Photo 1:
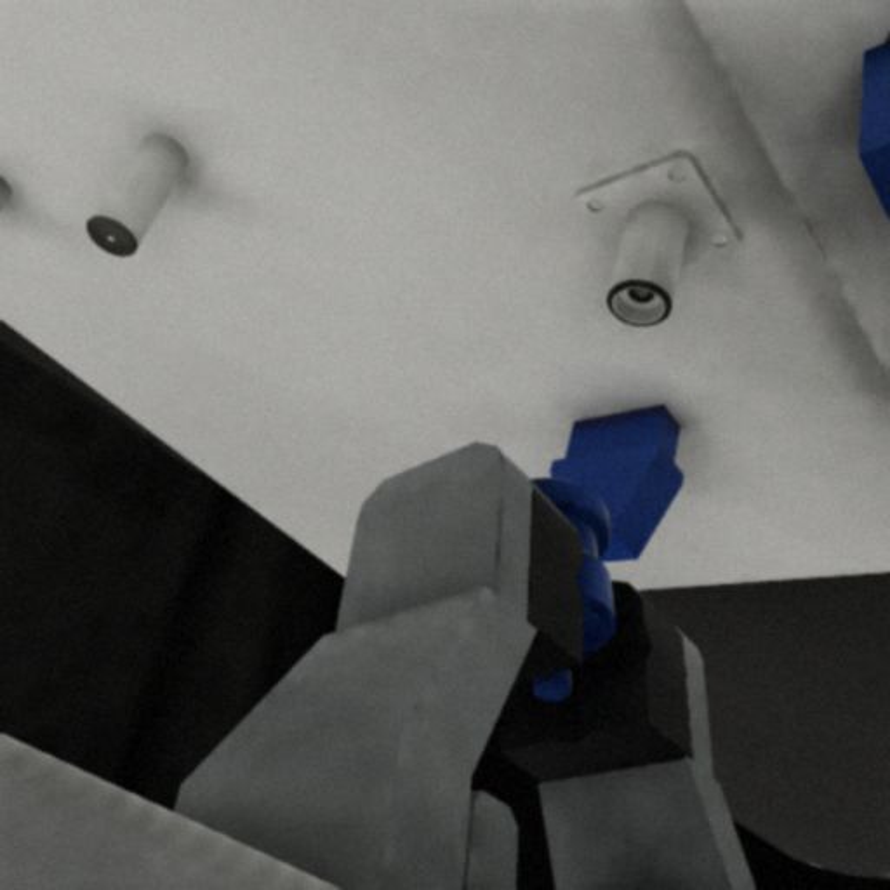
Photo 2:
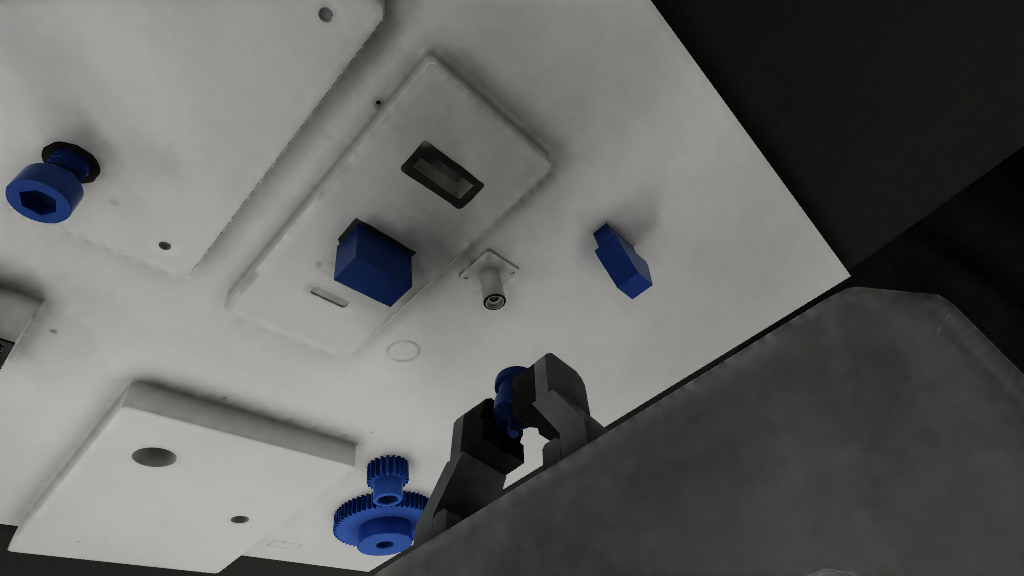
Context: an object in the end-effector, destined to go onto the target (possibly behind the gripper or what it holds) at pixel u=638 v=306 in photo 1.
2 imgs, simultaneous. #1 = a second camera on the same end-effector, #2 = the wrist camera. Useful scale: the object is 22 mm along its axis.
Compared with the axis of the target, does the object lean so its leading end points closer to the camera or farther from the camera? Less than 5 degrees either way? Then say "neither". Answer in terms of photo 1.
Farther
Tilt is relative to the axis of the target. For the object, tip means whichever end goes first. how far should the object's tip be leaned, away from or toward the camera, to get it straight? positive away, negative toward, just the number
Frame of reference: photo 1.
-11°
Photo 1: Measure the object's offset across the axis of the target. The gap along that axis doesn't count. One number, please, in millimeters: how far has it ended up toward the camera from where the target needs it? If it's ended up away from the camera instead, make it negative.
-2 mm
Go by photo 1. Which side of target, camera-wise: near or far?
Far.
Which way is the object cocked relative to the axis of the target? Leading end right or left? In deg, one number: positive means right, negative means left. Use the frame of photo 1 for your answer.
-14
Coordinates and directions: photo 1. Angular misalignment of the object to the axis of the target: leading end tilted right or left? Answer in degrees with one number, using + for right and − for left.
-14
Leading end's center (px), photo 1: (543, 517)
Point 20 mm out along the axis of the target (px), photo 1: (610, 429)
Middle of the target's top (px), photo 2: (494, 302)
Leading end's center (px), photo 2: (517, 382)
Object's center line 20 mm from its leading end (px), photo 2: (515, 427)
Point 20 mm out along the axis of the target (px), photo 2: (503, 344)
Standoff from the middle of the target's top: 33 mm
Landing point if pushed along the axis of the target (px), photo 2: (502, 311)
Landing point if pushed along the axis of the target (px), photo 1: (596, 308)
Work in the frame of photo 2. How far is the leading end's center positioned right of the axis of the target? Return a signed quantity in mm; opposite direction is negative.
2
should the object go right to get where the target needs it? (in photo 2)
no
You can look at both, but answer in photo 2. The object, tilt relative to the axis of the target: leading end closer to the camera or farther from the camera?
Farther
